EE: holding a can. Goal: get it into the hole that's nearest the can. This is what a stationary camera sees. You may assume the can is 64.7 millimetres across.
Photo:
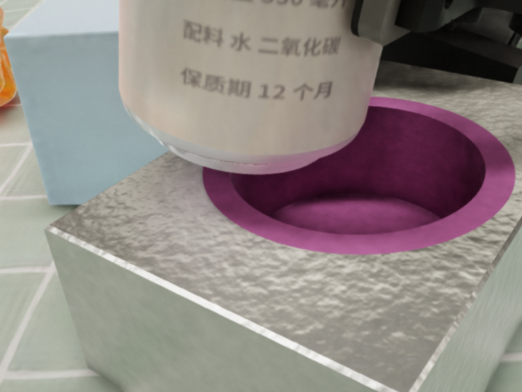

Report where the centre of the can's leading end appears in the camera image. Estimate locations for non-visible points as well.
x=240, y=126

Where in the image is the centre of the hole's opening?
x=353, y=159

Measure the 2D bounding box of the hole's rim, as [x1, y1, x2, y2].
[229, 105, 484, 234]

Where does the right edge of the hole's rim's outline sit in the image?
x=481, y=153

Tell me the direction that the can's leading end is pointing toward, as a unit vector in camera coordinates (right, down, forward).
[-0.13, 0.82, 0.55]

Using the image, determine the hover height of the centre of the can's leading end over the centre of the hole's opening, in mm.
8.4 mm

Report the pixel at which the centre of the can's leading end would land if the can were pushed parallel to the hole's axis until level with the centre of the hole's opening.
x=243, y=153

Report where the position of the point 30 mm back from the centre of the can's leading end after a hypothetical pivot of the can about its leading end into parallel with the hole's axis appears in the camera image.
x=229, y=17

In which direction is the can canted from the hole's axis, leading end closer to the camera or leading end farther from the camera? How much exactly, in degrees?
Farther, 1°

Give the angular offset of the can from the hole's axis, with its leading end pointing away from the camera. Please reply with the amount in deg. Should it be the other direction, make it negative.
1

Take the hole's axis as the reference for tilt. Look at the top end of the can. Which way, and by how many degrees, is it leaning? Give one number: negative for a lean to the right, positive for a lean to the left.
-11°

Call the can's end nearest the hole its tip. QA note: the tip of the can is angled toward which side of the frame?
Left

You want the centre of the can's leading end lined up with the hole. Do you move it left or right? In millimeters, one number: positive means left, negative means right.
-30.2

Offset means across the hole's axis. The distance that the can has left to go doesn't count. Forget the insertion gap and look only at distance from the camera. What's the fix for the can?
Move it toward the camera.

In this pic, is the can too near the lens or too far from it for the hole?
Too far
